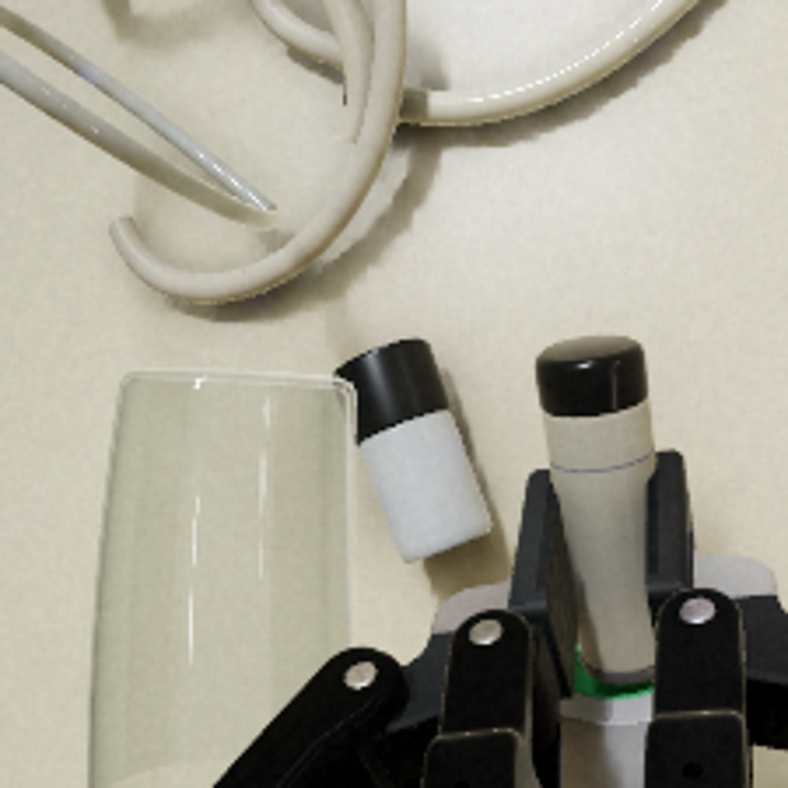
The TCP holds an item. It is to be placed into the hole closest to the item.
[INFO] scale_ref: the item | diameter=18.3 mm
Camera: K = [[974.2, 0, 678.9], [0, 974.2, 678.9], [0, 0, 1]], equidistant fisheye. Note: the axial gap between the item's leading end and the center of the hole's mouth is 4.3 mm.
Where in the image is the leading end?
(629, 658)

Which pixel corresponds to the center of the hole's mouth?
(618, 665)

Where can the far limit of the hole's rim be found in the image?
(616, 639)

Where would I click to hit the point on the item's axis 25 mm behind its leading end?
(613, 540)

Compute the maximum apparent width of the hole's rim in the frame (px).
110

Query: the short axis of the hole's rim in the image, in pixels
56

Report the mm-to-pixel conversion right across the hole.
5.1

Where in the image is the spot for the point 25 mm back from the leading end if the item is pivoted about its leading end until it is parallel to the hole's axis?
(620, 537)

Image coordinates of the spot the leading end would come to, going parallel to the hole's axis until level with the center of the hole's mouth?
(631, 678)

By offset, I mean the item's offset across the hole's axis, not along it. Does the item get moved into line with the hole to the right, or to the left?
left

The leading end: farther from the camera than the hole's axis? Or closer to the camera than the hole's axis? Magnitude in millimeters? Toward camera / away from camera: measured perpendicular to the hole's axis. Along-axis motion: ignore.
4.9 mm closer

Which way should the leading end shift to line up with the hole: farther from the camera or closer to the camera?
farther

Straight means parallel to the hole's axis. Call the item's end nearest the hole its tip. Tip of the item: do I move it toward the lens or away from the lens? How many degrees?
Toward the lens, 2°

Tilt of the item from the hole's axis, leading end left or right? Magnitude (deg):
3° right

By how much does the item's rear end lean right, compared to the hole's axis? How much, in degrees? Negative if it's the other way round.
-3

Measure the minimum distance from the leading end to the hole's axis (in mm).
5.3
